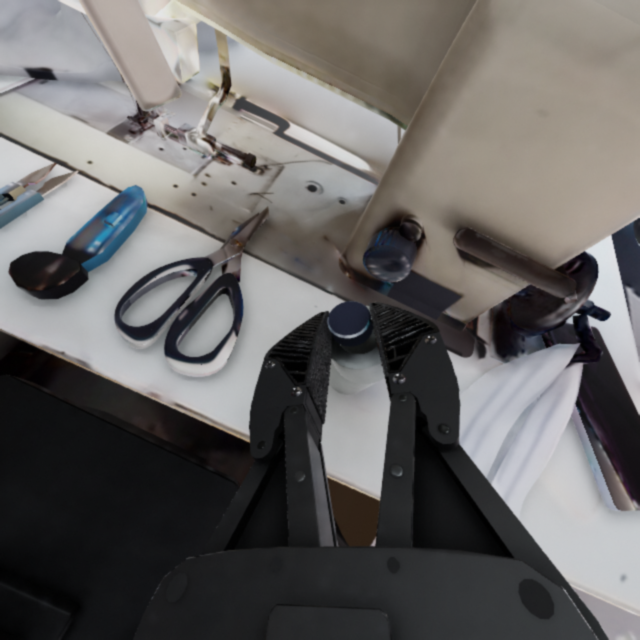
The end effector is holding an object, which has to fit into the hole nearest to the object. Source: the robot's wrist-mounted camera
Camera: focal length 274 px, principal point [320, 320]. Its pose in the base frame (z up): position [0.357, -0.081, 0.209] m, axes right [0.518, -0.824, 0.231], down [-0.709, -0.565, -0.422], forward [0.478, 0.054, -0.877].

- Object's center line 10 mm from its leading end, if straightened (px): [349, 320]
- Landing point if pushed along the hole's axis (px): [353, 333]

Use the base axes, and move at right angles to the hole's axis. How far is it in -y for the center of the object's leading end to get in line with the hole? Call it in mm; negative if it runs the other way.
3.3

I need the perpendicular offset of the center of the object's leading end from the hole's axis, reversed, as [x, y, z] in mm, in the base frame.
[0.5, -3.3, 1.8]
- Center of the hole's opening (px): [359, 335]
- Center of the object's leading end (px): [351, 328]

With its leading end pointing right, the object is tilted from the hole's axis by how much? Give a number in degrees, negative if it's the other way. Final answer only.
0

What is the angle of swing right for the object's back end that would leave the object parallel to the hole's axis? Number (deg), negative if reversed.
0
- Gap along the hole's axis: 6.3 mm
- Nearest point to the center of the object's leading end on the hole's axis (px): [357, 330]

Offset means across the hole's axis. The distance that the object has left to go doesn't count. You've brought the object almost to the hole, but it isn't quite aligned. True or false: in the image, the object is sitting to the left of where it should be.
True

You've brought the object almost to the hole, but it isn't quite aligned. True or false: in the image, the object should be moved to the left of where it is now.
False
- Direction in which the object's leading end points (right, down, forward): [0.25, 0.51, 0.82]
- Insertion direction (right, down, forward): [0.26, 0.53, 0.81]

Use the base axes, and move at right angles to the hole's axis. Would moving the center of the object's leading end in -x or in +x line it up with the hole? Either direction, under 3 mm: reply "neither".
neither
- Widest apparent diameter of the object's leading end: 42 px
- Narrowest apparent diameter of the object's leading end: 35 px
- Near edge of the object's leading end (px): [357, 346]

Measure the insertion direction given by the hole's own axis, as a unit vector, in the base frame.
[0.15, -0.47, -0.87]
